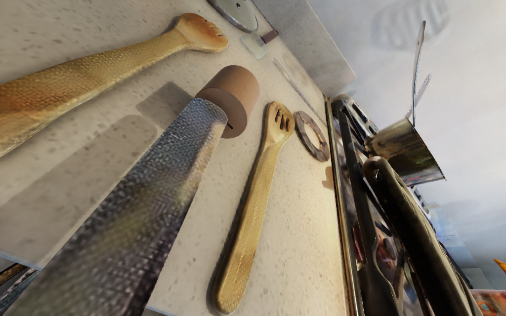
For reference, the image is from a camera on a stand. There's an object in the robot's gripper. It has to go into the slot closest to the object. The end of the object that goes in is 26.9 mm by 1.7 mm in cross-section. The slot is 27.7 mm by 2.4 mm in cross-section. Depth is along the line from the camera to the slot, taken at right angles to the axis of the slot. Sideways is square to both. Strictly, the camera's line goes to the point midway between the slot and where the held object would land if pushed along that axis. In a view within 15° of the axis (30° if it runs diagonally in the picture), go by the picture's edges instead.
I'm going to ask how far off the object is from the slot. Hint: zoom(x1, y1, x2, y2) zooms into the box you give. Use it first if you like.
zoom(90, 70, 300, 280)
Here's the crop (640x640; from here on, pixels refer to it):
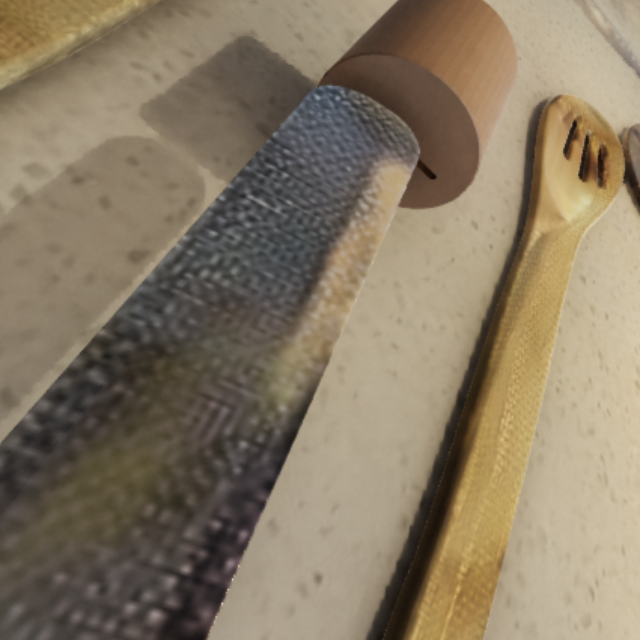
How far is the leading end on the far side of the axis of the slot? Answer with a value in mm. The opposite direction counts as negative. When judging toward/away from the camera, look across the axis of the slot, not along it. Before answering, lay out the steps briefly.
Leading end at (377, 104), slot at (395, 139)
Gap along the axis ≈ 3.4 mm
Pushed straight in, it lands at (382, 97)
Its miss has a component of 26.4 px closer to the camera
Scale that way ≈ 3.32 px/mm
Offset = 26.4 / 3.32 = 8.0 mm
Answer: -8.0
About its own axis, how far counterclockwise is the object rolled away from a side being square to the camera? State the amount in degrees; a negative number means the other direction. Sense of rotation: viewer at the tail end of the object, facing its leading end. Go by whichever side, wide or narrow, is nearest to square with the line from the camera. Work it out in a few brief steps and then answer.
Across its leading end, its midline runs from (348, 86) to (405, 121)
Square to the camera, that would run from (348, 85) to (405, 121)
So it's rolled about 1° counterclockwise
Answer: 1
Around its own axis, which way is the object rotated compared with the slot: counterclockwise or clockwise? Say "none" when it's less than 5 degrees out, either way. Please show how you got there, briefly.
Across its leading end, its midline runs from (348, 86) to (405, 121)
Matched to the slot, that would run from (352, 79) to (400, 126)
So it's rolled about 16° counterclockwise
Answer: Counterclockwise
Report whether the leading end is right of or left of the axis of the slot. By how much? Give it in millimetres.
8.1 mm left
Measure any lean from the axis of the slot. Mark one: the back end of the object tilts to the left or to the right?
right
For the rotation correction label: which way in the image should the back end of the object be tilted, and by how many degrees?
Left, 4°
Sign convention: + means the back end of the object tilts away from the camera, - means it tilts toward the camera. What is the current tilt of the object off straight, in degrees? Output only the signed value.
-5
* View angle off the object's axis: 32 degrees
